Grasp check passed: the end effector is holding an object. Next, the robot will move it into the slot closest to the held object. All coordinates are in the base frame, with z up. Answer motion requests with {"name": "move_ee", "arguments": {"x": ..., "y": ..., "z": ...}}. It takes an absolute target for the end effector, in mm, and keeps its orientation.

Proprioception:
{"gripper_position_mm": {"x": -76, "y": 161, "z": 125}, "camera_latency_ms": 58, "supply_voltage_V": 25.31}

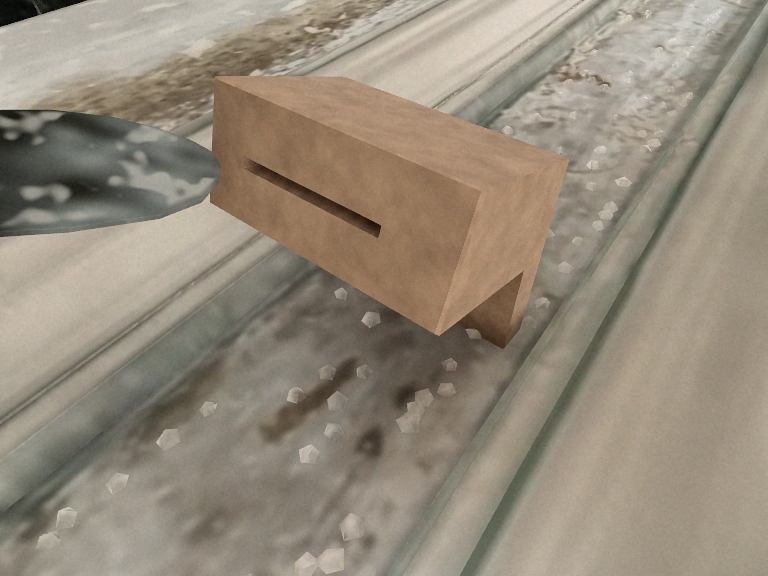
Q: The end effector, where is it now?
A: {"x": -76, "y": 161, "z": 125}
